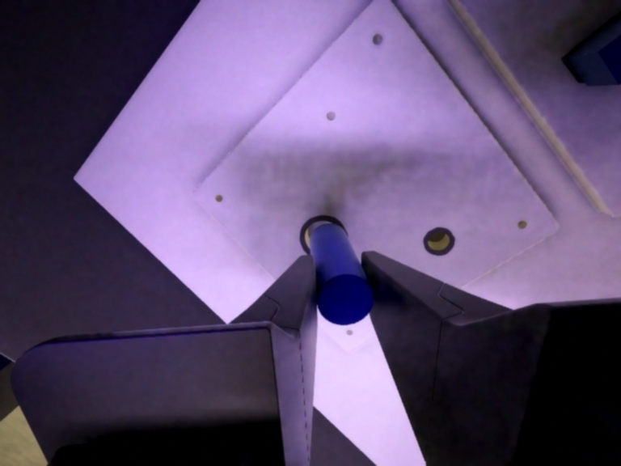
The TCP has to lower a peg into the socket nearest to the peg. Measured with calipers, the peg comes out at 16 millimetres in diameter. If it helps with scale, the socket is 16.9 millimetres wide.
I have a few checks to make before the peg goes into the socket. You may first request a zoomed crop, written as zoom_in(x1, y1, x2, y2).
zoom_in(240, 170, 400, 330)
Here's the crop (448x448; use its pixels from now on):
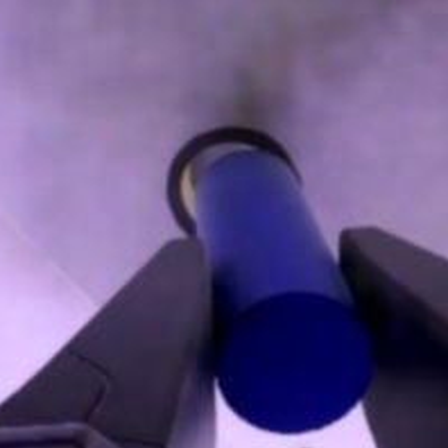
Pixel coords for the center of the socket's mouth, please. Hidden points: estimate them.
(233, 193)
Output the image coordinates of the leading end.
(247, 199)
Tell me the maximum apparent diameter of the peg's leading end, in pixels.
108 px
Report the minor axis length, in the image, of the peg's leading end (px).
100 px
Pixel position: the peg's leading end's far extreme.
(232, 248)
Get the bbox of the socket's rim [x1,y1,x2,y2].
[180, 143, 286, 241]
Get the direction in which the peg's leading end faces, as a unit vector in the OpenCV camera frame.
[-0.05, -0.31, 0.95]
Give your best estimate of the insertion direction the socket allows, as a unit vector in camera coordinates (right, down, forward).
[0.17, -0.37, 0.91]
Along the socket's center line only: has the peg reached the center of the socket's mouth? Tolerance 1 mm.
No
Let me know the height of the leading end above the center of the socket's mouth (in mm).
9.9 mm
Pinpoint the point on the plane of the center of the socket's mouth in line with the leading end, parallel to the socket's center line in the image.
(254, 175)
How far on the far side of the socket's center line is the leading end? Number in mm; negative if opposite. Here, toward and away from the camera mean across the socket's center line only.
-4.1
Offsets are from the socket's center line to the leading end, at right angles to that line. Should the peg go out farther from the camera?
Yes
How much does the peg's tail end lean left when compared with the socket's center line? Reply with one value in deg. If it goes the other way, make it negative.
-10.6
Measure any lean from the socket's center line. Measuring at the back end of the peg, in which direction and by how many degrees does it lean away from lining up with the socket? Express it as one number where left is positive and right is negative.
-10.6°
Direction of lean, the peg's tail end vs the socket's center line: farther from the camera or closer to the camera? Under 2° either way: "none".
Closer
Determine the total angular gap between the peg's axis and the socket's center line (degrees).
12.9°
